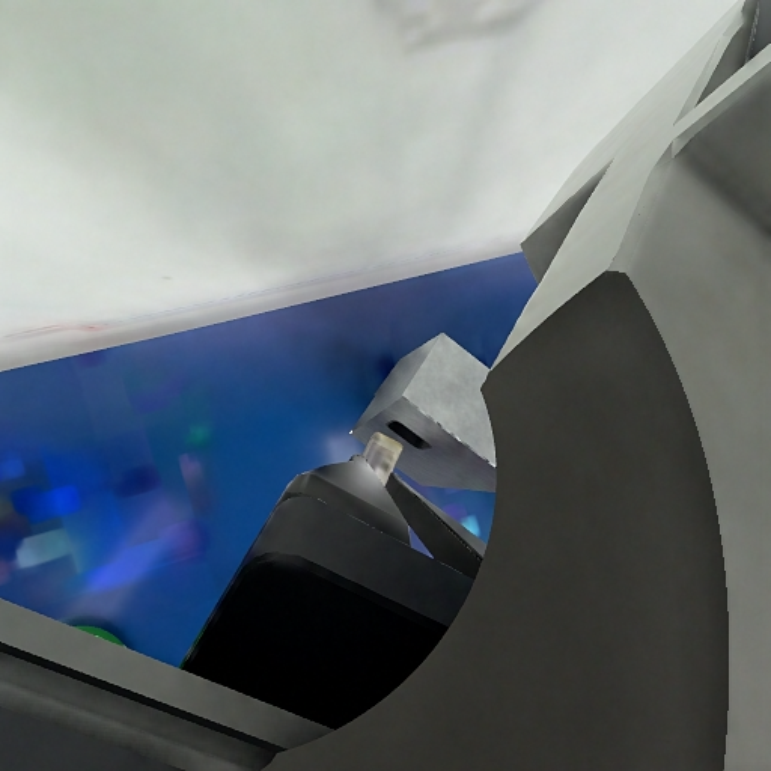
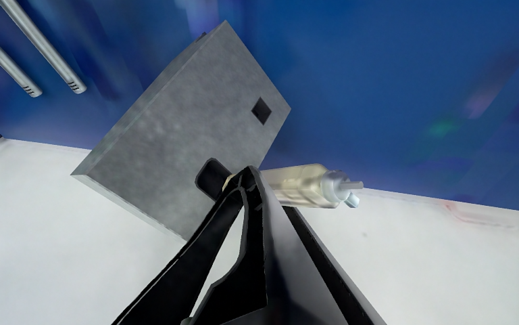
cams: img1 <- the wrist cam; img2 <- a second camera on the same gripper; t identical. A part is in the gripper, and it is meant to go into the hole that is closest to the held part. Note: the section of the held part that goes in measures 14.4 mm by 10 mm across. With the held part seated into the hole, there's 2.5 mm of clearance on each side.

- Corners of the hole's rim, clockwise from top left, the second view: x=211, y=156, x=238, y=181, x=223, y=206, x=194, y=183
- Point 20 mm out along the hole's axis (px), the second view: x=243, y=182
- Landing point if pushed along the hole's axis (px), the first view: x=395, y=426
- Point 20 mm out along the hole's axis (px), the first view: x=384, y=474
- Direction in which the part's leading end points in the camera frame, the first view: [0.42, -0.81, 0.42]
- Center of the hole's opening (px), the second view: x=217, y=182

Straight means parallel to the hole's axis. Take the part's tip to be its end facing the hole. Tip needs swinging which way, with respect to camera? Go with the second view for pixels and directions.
Toward the camera.

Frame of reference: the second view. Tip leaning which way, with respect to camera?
Away from the camera.

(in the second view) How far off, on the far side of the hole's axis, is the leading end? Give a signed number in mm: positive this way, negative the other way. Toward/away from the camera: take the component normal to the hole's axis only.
6

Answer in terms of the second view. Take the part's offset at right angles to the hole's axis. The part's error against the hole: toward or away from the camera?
Away
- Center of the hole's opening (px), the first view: x=407, y=435

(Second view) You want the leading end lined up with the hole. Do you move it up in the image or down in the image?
Up

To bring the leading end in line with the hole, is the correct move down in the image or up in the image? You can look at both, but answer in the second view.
Up
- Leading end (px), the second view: x=235, y=189
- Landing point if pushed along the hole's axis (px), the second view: x=227, y=189
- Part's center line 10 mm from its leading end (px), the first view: x=378, y=459
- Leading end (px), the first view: x=388, y=438
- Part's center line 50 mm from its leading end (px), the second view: x=317, y=186
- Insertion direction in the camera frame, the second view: [-0.67, 0.04, 0.74]

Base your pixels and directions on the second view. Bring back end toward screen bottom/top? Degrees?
Toward screen bottom, 3°

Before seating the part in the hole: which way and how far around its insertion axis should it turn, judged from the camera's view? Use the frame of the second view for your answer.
clockwise 7°

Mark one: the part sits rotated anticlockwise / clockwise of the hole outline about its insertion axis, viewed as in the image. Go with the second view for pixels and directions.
anticlockwise
